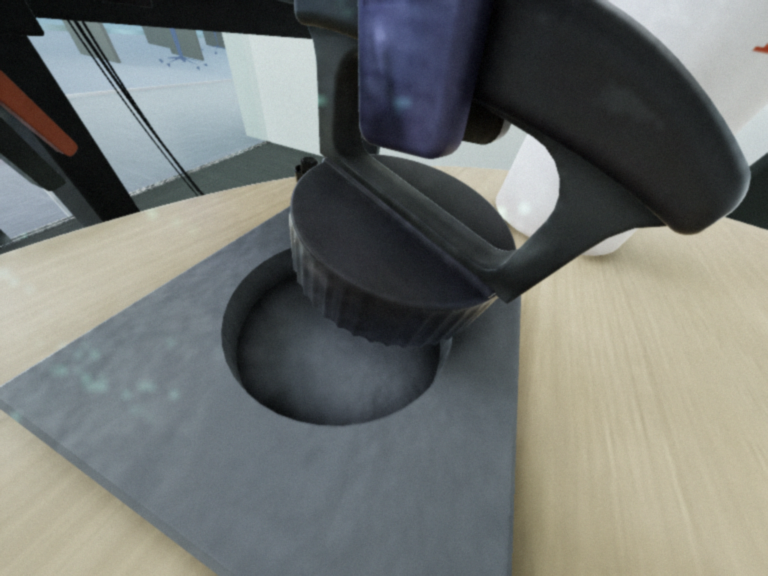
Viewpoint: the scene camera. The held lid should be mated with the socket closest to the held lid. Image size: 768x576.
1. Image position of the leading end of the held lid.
(393, 259)
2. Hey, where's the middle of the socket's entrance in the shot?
(345, 304)
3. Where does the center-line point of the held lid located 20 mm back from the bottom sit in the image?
(409, 213)
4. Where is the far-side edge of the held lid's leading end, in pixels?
(396, 204)
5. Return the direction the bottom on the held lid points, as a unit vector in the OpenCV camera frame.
[-0.21, 0.59, 0.78]
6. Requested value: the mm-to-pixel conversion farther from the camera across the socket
2.4
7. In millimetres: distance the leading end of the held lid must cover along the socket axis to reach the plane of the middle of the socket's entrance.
7.7 mm
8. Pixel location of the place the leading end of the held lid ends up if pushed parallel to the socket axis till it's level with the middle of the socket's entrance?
(389, 274)
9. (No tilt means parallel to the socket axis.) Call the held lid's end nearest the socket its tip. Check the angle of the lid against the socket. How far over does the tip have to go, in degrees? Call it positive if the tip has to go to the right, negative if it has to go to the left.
+5°
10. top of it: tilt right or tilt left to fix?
left
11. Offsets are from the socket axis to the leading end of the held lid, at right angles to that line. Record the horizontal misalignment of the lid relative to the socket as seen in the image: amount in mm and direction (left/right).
14.3 mm right
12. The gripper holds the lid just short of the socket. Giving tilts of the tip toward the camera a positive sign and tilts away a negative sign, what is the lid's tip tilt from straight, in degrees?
-6°
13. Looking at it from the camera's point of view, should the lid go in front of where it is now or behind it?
front
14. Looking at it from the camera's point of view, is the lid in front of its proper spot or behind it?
behind
